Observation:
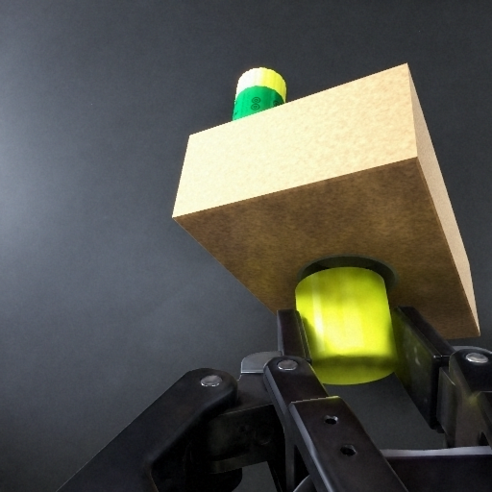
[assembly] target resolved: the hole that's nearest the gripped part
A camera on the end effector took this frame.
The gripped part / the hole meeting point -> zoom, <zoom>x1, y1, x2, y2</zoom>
<zoom>220, 200, 420, 400</zoom>
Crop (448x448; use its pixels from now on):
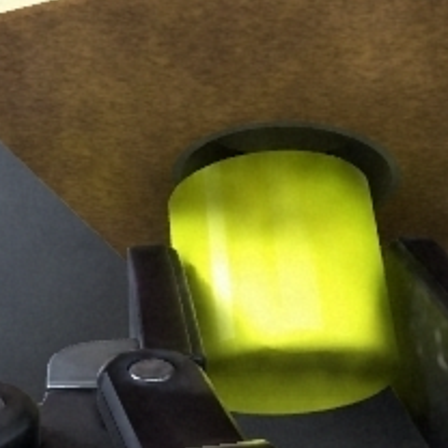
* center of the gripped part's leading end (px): (267, 198)
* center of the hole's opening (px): (284, 179)
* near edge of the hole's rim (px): (284, 126)
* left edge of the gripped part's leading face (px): (168, 207)
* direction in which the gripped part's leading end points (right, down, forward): [-0.02, -0.84, 0.54]
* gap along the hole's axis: 2.3 mm
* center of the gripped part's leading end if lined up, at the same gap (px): (284, 192)
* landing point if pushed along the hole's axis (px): (267, 186)
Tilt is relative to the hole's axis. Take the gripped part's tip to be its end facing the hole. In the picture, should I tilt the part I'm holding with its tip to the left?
No
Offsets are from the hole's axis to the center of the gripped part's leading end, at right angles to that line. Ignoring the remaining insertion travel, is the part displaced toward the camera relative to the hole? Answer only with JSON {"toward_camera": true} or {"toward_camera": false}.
{"toward_camera": false}
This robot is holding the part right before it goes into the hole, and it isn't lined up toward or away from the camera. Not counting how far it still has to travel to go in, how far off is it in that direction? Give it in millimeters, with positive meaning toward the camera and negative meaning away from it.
-2.1 mm
